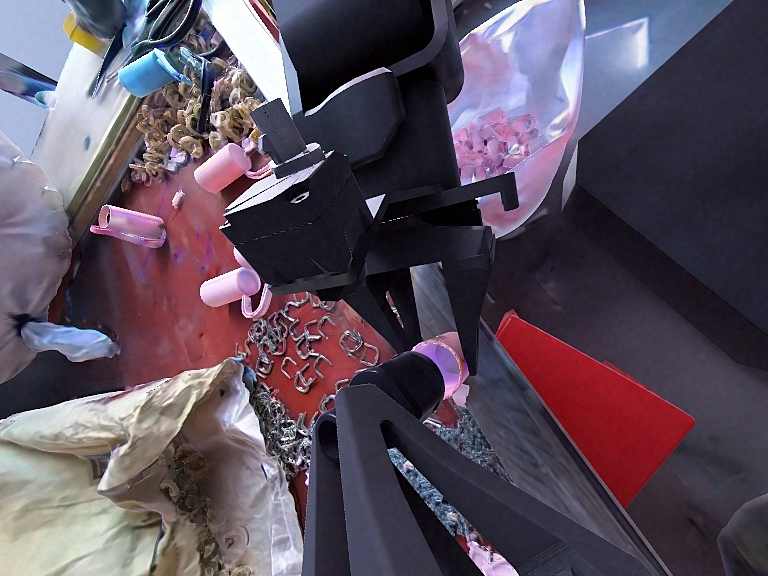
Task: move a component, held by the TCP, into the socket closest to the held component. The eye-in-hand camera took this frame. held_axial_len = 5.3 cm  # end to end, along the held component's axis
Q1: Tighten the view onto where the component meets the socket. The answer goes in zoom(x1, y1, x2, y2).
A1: zoom(320, 300, 510, 490)
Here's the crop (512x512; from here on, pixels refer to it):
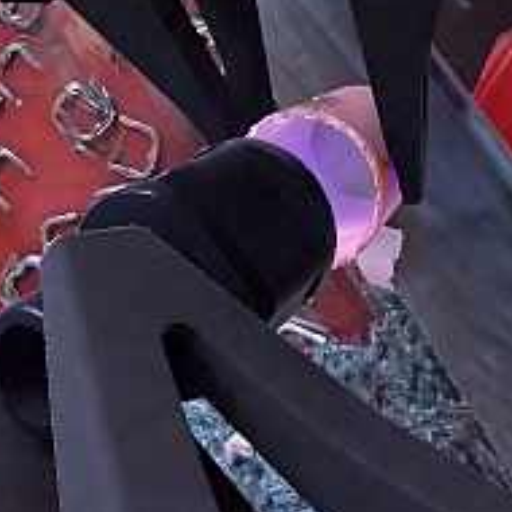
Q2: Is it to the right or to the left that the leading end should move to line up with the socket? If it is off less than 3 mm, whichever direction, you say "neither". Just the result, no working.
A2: neither
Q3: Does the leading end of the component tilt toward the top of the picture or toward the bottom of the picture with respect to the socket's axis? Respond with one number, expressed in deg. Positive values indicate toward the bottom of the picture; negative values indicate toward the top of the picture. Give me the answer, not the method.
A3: -5
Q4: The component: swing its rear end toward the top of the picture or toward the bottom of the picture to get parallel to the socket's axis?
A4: Up
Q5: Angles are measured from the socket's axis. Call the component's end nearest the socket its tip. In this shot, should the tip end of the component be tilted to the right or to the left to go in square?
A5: It should be tilted to the left.
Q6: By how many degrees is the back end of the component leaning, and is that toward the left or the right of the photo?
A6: 8°, toward the left.
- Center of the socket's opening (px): (304, 188)
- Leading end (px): (258, 220)
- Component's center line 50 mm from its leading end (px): (48, 362)
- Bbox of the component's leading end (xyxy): [187, 136, 338, 306]
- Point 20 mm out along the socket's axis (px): (273, 211)
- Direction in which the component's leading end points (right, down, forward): [0.55, -0.03, 0.84]
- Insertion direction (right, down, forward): [0.42, 0.06, 0.90]
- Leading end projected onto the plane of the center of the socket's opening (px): (305, 186)
